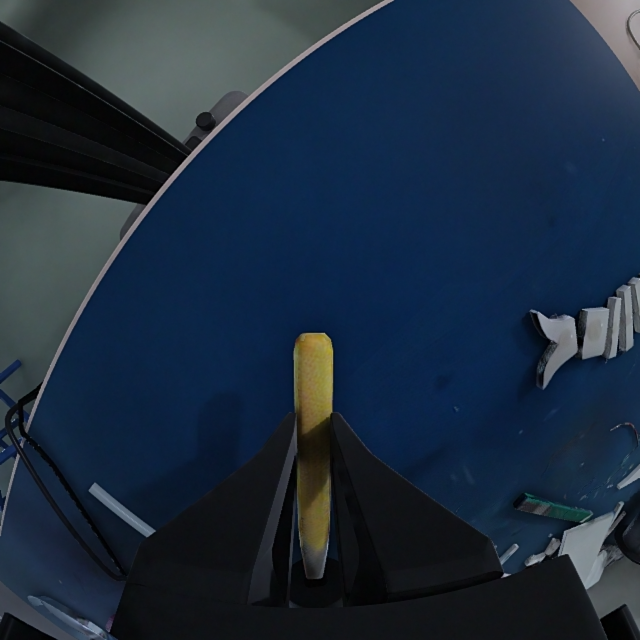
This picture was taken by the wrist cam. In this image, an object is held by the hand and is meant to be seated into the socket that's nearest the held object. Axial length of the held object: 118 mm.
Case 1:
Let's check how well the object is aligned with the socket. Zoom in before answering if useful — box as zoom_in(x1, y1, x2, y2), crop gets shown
zoom_in(270, 540, 370, 640)
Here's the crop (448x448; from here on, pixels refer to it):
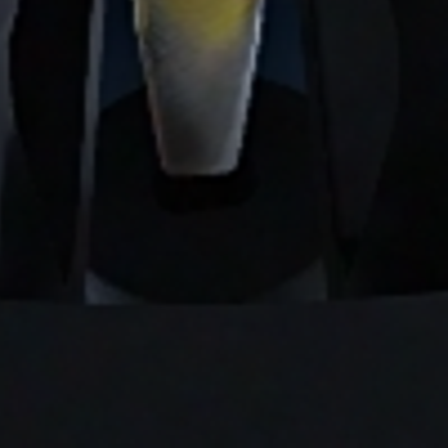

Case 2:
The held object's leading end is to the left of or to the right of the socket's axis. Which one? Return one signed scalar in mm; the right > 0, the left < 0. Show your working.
Leading end at x=199, y=161, socket at x=204, y=183
Gap along the axis ≈ 5.8 mm
Pushed straight in, it lands at x=206, y=186
Its miss has a component of 1.3 px to the right
Scale that way ≈ 9.15 px/mm
Offset = 1.3 / 9.15 = 0.1 mm
Answer: +0.1

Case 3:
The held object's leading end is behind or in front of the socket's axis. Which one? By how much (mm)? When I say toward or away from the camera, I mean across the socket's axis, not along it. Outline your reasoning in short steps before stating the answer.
Leading end at x=199, y=161, socket at x=204, y=183
Gap along the axis ≈ 5.8 mm
Pushed straight in, it lands at x=206, y=186
Its miss has a component of 3.9 px toward the viewer
Scale that way ≈ 7.09 px/mm
Offset = 3.9 / 7.09 = 0.6 mm
Answer: in front, 0.6 mm

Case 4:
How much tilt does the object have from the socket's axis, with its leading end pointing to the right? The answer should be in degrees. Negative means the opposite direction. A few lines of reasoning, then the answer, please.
Leading end at x=199, y=161
20 mm back along its center line: x=198, y=46
If it were straight, that would be at x=172, y=63
The difference has a component of 29.5 px to the right
At about 10.16 px/mm, that's 29.5 / 10.16 = 2.9 mm
Its tail end leans asin(2.9 / 20) = 8° that way, so its leading end points to the left
Answer: -8

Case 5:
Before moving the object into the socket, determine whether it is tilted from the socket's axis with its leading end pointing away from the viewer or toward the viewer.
toward

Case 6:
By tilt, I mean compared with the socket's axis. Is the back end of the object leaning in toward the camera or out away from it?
away
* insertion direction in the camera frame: [0.12, 0.97, 0.22]
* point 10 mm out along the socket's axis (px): x=191, y=139
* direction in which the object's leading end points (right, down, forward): [0.00, 0.99, 0.11]
